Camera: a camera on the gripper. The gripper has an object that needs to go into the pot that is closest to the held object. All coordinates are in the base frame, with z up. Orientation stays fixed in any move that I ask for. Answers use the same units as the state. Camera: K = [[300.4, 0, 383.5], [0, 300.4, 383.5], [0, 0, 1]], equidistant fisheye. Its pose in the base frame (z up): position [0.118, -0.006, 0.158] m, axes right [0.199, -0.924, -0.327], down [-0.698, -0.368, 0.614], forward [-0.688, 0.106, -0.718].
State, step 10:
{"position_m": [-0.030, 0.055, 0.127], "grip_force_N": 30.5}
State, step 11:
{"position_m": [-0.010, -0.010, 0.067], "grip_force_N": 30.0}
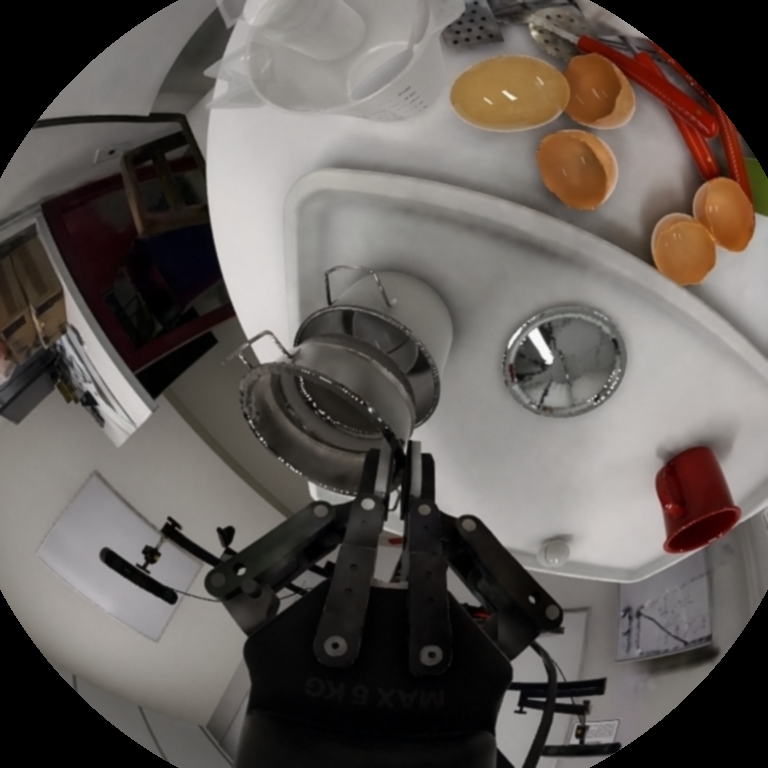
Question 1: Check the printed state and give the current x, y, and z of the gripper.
[-0.010, -0.010, 0.067]
